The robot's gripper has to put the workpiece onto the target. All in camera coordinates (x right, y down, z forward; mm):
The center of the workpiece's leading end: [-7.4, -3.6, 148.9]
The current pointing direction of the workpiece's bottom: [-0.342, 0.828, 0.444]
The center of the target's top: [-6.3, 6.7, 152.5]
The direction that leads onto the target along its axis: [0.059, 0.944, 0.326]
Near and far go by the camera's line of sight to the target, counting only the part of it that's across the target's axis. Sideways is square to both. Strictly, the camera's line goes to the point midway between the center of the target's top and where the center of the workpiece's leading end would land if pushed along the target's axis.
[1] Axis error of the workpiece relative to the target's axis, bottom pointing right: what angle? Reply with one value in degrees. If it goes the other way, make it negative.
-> -23

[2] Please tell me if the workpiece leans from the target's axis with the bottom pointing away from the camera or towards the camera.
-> away

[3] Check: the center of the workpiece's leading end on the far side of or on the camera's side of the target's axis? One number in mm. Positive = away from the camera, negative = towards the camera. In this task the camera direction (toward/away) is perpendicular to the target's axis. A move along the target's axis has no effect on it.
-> 0.0
